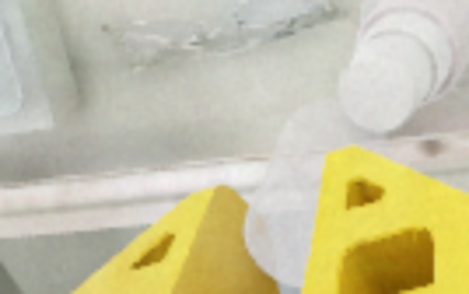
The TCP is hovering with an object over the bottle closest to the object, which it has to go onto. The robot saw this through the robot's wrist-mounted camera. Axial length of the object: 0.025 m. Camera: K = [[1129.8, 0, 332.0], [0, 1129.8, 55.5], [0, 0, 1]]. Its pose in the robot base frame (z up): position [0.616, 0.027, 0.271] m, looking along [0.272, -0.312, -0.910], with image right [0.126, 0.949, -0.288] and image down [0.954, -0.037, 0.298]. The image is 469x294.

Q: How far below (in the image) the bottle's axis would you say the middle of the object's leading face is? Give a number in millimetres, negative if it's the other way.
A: 5.9
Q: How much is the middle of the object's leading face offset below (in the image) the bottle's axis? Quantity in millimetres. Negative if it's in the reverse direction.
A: 5.9
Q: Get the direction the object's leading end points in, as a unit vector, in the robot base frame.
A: [-0.14, -0.09, -0.99]
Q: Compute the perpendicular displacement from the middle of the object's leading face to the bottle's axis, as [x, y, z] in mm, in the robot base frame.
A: [-5.3, 4.8, 0.0]
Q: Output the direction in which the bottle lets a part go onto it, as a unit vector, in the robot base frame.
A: [0.00, 0.00, -1.00]
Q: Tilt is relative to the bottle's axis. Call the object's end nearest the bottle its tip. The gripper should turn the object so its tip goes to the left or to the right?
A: So the tip goes to the right.
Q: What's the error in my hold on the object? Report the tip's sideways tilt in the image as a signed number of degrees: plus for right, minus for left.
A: -6°
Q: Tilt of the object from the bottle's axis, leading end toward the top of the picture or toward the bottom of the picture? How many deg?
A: 7° up
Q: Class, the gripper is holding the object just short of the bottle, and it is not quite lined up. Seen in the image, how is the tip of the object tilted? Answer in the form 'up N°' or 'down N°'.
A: up 7°
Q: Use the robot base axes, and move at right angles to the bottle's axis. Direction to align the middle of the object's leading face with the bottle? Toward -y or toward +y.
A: +y
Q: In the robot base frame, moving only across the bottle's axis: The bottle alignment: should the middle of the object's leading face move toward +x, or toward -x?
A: -x
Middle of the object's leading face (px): (334, 148)
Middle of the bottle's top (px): (375, 96)
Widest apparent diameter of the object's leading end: 110 px
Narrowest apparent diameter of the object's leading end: 93 px
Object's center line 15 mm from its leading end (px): (315, 202)
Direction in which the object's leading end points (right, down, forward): [0.18, -0.42, 0.89]
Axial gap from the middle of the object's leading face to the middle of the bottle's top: 8.0 mm
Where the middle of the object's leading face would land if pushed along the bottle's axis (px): (349, 128)
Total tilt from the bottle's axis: 10°
